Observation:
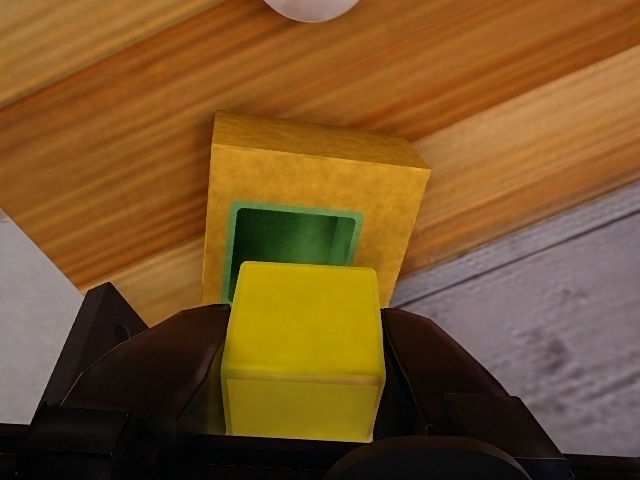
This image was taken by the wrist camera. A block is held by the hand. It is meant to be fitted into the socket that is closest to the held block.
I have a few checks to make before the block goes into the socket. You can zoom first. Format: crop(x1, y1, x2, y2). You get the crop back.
crop(100, 60, 480, 440)
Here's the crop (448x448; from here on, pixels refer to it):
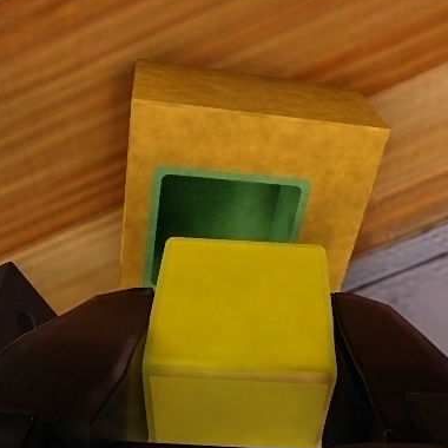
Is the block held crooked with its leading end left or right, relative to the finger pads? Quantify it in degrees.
0°
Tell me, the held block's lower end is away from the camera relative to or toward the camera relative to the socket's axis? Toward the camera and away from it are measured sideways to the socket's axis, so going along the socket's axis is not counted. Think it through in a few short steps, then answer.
Leading end at [243, 288], socket at [224, 237]
Gap along the axis ≈ 22.2 mm
Pushed straight in, it lands at [232, 229]
Its miss has a component of 6.8 px toward the camera
Scale that way ≈ 3.48 px/mm
Offset = 6.8 / 3.48 = 2.0 mm
Answer: Toward
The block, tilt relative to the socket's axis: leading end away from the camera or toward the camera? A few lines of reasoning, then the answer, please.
If it were straight, the block would be seen about 40° from end-on
It's seen about 47° from end-on
Its back end leans 47 - 40 = 7° away from the camera, so its leading end points toward the camera
Answer: Toward
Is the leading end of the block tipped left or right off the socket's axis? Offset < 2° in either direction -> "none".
Right
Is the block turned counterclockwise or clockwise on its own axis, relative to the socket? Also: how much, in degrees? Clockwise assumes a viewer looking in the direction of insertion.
Counterclockwise, 7°
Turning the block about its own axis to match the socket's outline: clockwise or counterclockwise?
Clockwise
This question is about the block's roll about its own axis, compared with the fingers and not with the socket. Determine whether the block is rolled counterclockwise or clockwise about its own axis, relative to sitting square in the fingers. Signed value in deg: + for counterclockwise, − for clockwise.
+1
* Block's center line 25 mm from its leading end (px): [237, 397]
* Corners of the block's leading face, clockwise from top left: [166, 232], [325, 241], [308, 336], [172, 329]
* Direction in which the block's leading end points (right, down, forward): [0.02, -0.64, 0.77]
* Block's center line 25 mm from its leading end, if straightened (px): [260, 383]
